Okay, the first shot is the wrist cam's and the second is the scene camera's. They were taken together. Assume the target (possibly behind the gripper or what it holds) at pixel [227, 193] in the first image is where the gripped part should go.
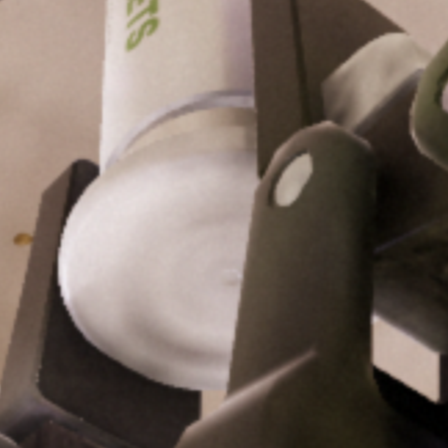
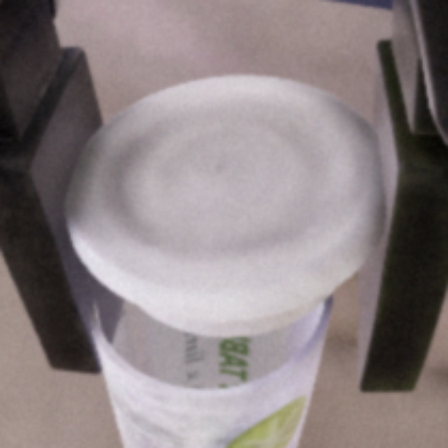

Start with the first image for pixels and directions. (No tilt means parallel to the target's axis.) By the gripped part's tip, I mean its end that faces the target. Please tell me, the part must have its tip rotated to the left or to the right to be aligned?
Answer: To the left.

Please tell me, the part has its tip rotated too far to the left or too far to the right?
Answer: Too far to the right.

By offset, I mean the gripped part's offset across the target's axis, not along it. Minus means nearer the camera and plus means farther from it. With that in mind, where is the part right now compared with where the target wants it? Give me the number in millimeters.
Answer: -3.5 mm
